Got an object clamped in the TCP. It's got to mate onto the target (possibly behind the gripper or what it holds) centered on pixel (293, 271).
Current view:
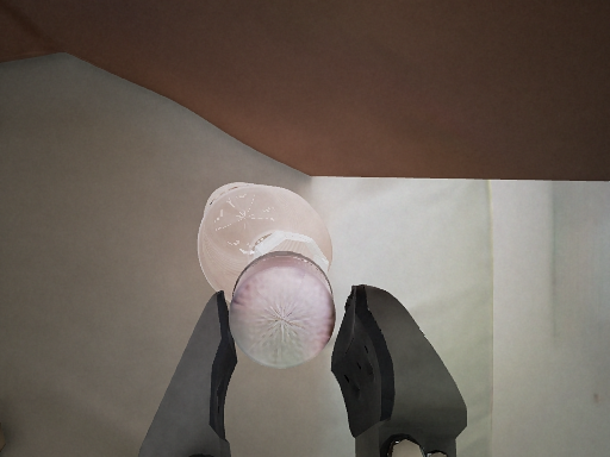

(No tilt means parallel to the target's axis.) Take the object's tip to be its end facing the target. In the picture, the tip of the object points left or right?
right

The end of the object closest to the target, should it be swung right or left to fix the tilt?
It should be swung left.

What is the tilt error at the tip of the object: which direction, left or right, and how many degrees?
Right, 9°

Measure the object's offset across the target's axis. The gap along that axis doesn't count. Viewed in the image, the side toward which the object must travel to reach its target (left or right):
Right

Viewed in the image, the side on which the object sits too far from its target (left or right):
Left

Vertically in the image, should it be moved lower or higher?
Higher
